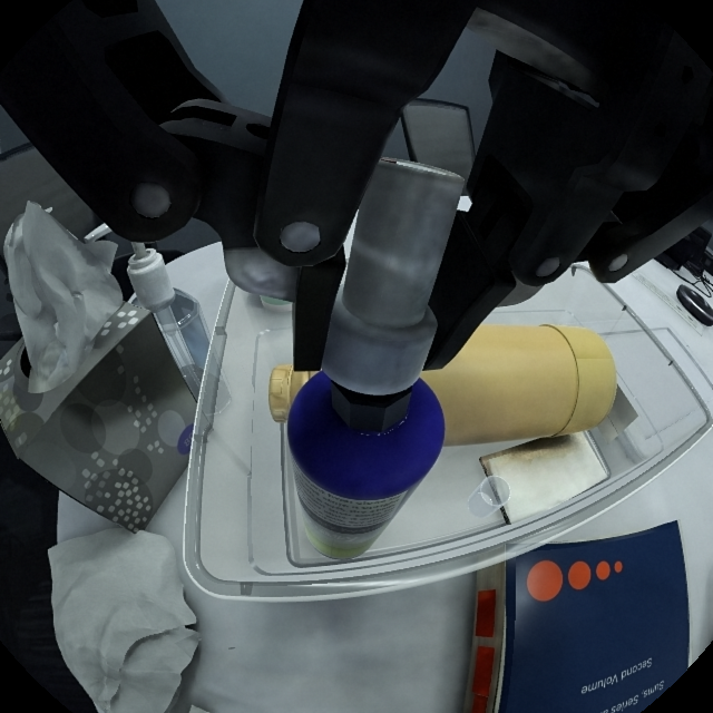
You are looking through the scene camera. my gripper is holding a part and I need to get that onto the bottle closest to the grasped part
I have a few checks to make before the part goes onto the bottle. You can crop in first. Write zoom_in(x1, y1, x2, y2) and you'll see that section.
zoom_in(240, 80, 620, 460)
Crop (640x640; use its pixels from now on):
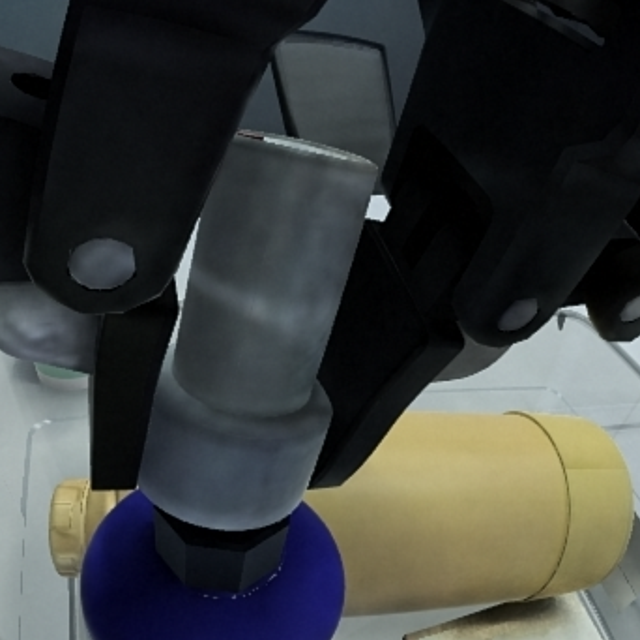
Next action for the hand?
Tilt the part's top 6 degrees left and 6 degrees closer to the camera, pivoting on its bottom. Move the part 1.3 mm right and 1.9 mm closer to the camera. Then slide it straight on.
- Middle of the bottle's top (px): [224, 494]
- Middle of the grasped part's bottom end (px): [218, 464]
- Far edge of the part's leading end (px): [222, 412]
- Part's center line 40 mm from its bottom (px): [274, 203]
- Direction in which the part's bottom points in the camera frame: [-0.14, 0.75, 0.65]
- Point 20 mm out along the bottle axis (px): [233, 395]
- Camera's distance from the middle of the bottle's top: 8.4 cm
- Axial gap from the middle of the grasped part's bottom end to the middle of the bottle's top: 4.7 mm
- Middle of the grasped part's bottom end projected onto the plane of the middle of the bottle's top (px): [217, 484]
